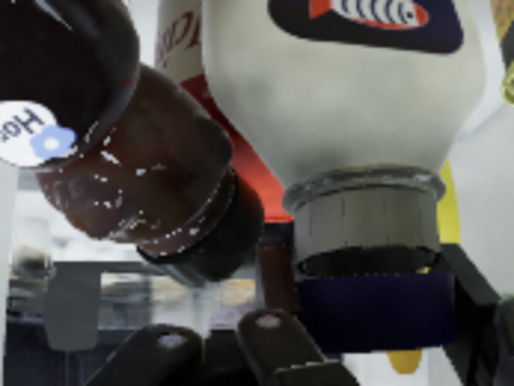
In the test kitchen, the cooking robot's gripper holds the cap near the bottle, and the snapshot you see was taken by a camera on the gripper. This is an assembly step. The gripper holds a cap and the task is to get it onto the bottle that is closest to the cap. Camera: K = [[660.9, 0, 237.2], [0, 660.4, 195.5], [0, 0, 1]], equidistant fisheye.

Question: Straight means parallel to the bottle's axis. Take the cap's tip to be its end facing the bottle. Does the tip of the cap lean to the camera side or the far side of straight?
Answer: It leans to the camera side, by 9°.

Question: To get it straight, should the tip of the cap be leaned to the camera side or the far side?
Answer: Lean it 9° to the far side.

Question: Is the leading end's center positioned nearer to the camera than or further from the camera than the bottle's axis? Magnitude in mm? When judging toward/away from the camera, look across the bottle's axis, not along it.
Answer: Hard to tell from this view: probably between 5.0 mm nearer and 9.0 mm further. A closer look or another angle would help.

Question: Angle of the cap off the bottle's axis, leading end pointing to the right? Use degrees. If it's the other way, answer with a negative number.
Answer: 1

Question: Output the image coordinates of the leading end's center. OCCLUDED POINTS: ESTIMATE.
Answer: (368, 277)

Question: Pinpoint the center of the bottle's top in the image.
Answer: (369, 264)

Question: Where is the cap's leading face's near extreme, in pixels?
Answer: (367, 272)

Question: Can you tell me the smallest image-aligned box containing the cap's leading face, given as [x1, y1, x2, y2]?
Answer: [284, 270, 453, 282]

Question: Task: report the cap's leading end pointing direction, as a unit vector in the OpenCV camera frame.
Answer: [-0.02, -0.98, 0.18]

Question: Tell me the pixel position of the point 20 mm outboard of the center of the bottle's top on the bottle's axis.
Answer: (373, 347)

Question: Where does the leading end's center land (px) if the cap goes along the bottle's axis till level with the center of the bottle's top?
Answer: (367, 265)

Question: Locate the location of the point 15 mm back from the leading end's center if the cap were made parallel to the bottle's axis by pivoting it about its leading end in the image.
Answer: (371, 339)
